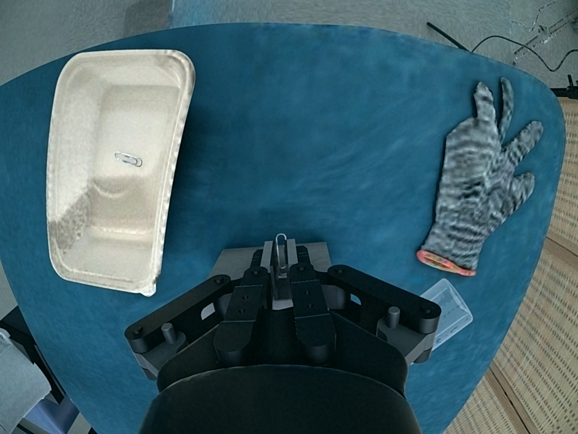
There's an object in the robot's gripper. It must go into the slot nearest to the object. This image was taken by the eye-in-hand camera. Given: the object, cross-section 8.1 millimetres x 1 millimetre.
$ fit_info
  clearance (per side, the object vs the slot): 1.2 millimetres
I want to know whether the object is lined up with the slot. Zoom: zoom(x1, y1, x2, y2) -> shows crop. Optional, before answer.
zoom(240, 210, 340, 310)
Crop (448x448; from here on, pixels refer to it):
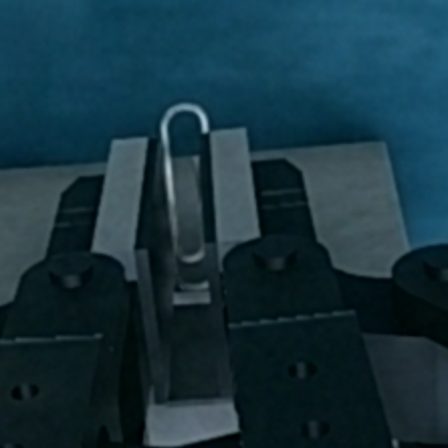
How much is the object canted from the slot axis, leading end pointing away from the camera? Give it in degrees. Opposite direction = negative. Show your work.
If it were straight, the object would be seen about 60° from end-on
It's seen about 61° from end-on
Its back end leans 61 - 60 = 1° further from the camera, so its leading end points nearer to the camera
Answer: -1
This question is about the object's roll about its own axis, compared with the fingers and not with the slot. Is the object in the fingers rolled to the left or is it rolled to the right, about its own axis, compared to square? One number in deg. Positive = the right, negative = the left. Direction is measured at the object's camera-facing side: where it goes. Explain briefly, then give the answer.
Across its leading end, its midline runs from (178, 294) to (219, 285)
Square in the fingers, that would run from (177, 291) to (220, 288)
So it's rolled about 14° to the right
Answer: 14
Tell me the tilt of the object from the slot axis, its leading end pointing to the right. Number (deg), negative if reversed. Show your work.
Leading end at (198, 290)
30 mm back along its center line: (179, 104)
If it were straight, that would be at (177, 106)
The difference has a component of 2.5 px to the right
At about 7.06 px/mm, that's 2.5 / 7.06 = 0.4 mm
Its back end leans asin(0.4 / 30) = 1° that way, so its leading end points to the left
Answer: -1
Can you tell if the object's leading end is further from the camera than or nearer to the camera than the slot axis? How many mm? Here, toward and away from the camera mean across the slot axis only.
0.0 mm
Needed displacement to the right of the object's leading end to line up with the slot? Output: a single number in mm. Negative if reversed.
-1.5
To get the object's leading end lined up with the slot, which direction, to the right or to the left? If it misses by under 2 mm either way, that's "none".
none
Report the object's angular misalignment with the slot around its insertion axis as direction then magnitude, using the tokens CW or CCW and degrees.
CCW 17
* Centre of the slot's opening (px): (189, 297)
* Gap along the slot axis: 1.1 mm
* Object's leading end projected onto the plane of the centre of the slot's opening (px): (199, 296)
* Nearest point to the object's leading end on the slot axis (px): (188, 291)
